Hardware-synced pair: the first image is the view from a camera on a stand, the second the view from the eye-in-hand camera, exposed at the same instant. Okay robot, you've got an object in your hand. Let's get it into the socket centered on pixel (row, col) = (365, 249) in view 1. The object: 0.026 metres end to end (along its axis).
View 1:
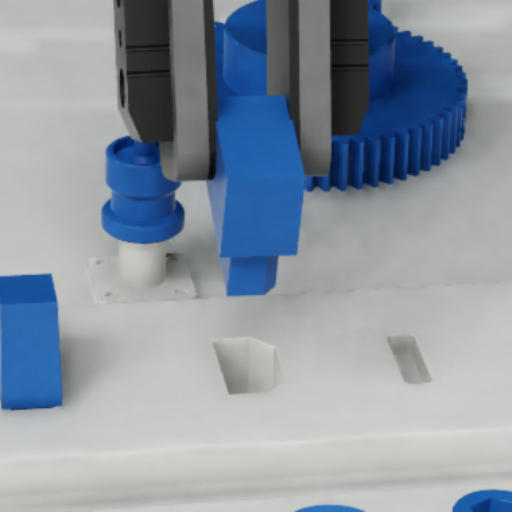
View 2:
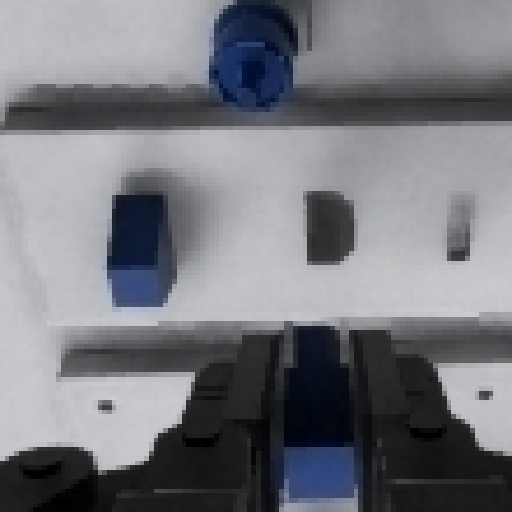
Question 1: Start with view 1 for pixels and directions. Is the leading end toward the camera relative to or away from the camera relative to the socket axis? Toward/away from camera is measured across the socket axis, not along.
Toward
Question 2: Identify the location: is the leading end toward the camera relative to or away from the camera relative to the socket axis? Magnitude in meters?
Toward, 0.0101 m
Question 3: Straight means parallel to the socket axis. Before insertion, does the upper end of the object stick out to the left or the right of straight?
right
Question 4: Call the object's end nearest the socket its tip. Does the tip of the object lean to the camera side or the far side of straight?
It leans to the far side, by 12.8°.
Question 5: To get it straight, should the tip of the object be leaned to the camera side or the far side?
Lean it 12.8° to the camera side.
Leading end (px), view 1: (245,261)
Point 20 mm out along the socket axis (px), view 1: (253,258)
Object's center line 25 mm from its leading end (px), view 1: (257,141)
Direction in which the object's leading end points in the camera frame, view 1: [-0.11, 0.79, 0.60]
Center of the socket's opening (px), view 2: (330,229)
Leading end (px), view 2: (317,348)
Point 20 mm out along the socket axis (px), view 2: (331,293)
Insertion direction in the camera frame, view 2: [-0.05, -0.60, 0.80]
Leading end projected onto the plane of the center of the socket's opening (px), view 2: (317,266)
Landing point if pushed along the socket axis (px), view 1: (241,394)
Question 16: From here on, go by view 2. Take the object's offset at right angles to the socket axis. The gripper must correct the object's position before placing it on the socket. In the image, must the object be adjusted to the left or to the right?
To the right
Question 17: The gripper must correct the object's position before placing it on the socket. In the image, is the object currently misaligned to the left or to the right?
To the left
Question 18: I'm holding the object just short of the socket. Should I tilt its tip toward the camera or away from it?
Away from the camera.
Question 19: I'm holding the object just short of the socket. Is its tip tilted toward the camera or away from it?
Toward the camera.
